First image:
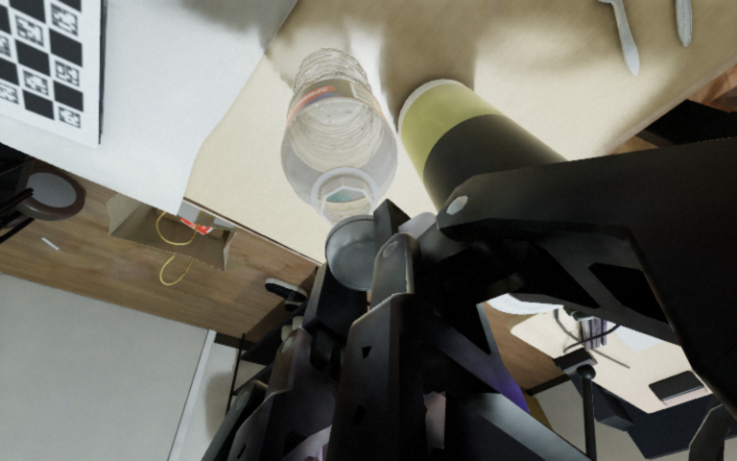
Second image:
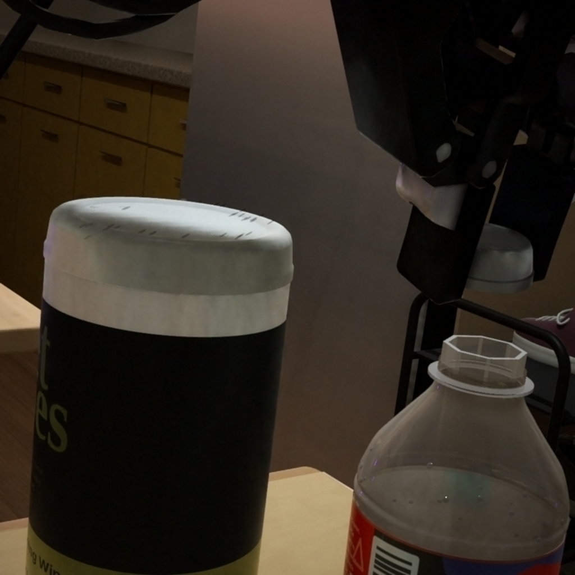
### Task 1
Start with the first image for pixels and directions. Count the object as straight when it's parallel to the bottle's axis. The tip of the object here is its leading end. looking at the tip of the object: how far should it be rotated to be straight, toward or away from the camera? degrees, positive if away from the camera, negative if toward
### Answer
-10.2°

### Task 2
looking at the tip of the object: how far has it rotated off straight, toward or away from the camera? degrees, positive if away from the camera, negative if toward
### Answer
+10.2°

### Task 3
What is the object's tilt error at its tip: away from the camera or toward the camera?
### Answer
The tip is off by 10.2° away from the camera.

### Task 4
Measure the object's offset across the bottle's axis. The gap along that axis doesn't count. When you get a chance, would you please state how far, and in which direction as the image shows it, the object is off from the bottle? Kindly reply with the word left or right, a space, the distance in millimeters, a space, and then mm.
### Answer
right 4 mm

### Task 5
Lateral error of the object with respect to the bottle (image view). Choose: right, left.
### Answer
Right

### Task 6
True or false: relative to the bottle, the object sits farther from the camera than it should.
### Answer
True
